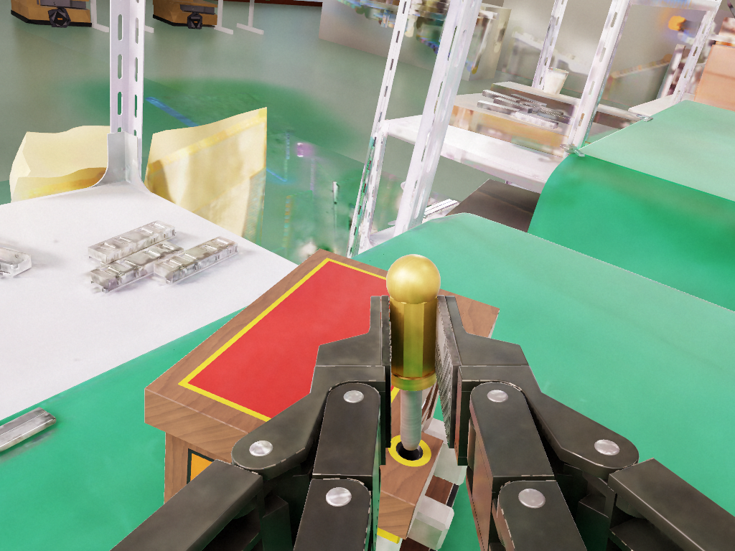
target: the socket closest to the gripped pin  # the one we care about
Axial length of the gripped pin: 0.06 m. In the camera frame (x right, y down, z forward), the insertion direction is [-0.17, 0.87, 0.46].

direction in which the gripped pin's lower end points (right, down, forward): [0.02, 0.91, 0.41]
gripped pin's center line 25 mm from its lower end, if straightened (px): [428, 378]
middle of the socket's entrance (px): [409, 450]
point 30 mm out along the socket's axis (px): [431, 368]
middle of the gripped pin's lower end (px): [410, 446]
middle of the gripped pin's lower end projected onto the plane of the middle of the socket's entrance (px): [408, 454]
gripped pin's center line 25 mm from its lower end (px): [411, 373]
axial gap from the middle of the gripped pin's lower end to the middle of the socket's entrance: 3.0 mm
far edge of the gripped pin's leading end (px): [412, 441]
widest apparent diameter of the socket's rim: 25 px
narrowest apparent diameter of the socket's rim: 17 px

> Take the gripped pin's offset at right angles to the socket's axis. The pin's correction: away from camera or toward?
Away from the camera.

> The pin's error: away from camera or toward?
Toward the camera.
